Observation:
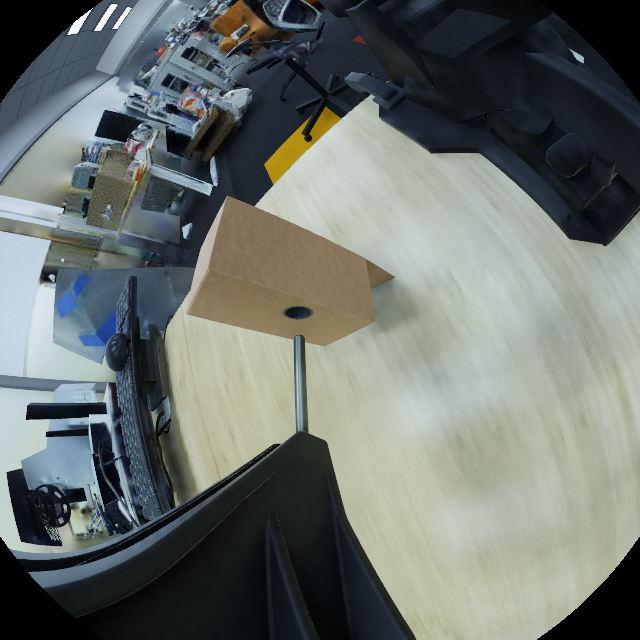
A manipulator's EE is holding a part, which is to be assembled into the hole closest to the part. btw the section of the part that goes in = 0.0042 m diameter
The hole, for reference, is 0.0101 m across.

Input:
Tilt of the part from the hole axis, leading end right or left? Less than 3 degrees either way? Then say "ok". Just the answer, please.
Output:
ok

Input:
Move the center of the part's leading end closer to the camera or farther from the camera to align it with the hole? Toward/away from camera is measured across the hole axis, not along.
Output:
Farther
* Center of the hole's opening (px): [298, 313]
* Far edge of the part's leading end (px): [299, 338]
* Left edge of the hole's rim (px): [285, 313]
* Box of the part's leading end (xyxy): [293, 334, 304, 338]
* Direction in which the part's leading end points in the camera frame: [-0.05, -0.90, 0.44]
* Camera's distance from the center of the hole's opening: 10.6 cm
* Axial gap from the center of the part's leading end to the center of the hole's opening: 0.0113 m
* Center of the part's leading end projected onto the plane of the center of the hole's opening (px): [298, 309]
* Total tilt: 1 degree
